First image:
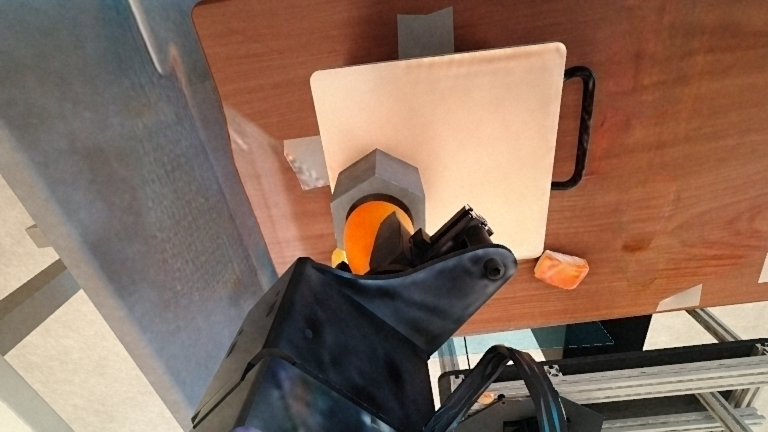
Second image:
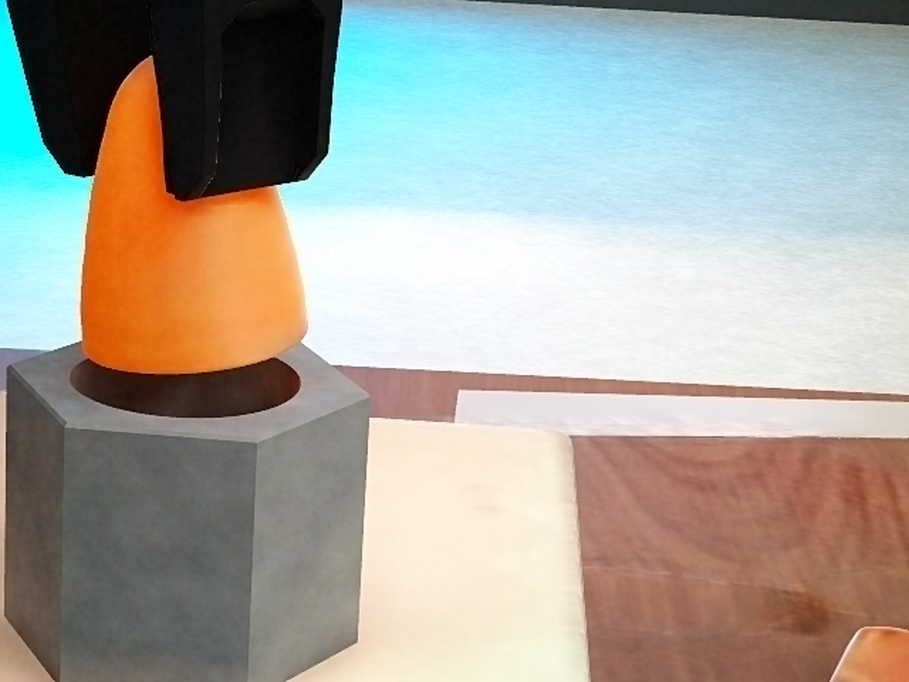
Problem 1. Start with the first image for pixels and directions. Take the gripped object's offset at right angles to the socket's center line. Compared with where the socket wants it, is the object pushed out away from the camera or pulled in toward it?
Pushed out

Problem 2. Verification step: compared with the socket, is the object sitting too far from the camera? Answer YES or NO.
YES

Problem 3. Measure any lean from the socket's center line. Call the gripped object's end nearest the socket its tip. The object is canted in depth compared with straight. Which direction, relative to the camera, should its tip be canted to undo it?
Toward the camera

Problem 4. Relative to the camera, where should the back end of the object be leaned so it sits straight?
Away from the camera
